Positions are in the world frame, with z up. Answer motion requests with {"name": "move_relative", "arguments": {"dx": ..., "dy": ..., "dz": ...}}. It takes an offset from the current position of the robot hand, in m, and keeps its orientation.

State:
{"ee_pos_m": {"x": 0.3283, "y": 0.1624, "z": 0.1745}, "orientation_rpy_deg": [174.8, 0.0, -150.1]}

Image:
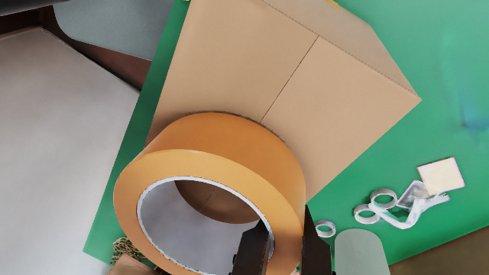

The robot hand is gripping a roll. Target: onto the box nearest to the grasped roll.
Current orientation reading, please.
[174.8, 0.0, -150.1]
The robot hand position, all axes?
{"x": 0.3283, "y": 0.1624, "z": 0.1745}
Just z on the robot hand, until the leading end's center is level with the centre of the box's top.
{"name": "move_relative", "arguments": {"dx": 0.0000, "dy": 0.0000, "dz": -0.0084}}
